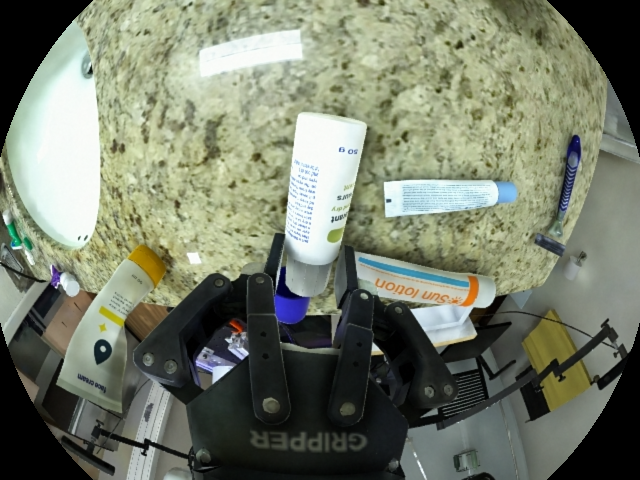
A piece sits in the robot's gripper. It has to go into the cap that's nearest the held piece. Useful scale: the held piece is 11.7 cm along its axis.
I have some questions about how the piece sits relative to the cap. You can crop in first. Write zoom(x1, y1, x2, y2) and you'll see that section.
zoom(180, 80, 440, 340)
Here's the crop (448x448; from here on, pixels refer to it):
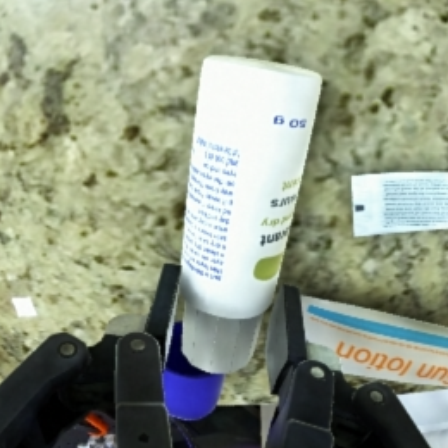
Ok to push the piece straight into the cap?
Not yet. Shift the piece 12 mm left and 4 mm away from the camera. Then slide it straight in.
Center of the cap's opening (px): (191,347)
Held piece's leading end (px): (217,345)
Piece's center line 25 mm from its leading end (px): (224,303)
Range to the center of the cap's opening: 18.3 cm
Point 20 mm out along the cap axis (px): (194,315)
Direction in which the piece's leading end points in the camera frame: [-0.15, 0.80, 0.58]
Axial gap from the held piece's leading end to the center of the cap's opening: 7 mm
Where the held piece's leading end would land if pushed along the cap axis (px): (215,356)
